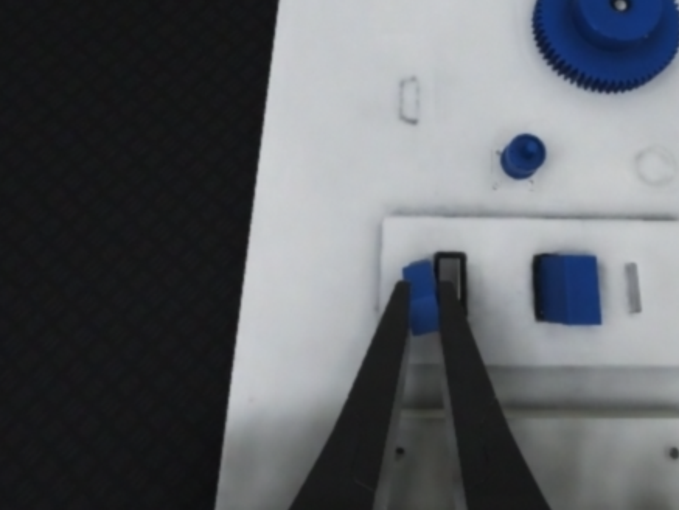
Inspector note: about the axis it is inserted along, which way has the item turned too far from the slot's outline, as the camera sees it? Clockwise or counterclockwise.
counterclockwise
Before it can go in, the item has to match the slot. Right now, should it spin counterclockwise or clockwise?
clockwise
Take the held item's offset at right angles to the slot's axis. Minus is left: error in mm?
-9 mm
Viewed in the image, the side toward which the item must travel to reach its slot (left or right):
Right
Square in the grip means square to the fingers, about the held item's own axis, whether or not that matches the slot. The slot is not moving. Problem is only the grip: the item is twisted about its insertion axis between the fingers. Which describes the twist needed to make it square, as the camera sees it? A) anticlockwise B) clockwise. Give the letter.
B
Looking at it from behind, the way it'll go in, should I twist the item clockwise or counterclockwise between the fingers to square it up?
clockwise
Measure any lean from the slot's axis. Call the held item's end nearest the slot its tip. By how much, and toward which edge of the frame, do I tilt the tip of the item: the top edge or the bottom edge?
14° toward the bottom edge
